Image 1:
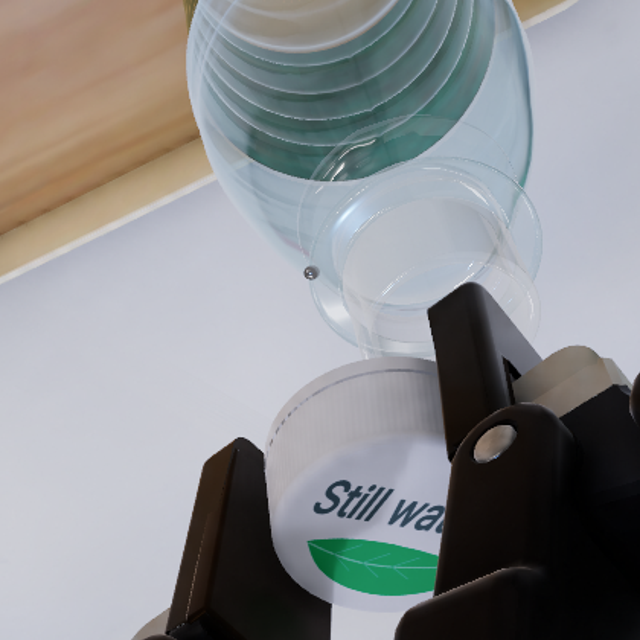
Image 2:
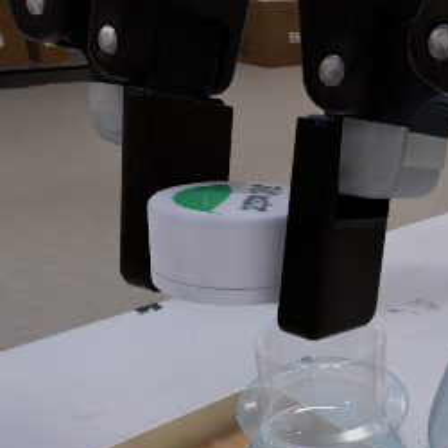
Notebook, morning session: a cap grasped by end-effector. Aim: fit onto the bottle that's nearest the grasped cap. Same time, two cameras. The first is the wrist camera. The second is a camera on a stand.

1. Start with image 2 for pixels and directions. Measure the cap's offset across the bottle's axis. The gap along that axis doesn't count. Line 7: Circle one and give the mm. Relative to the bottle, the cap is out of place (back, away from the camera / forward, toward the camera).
Back, away from the camera, 8 mm
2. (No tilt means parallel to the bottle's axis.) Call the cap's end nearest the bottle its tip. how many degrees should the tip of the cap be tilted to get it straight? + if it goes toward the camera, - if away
-5°
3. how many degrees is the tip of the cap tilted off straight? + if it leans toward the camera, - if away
+5°
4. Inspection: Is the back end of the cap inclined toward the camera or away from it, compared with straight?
The back end is inclined 5° away from the camera.
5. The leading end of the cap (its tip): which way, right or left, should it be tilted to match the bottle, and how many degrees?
Right, 2°
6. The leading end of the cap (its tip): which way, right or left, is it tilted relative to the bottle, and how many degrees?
Left, 2°
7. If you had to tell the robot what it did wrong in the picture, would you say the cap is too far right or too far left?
I'd say it's too far left.
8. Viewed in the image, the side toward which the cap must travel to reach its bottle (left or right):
Right
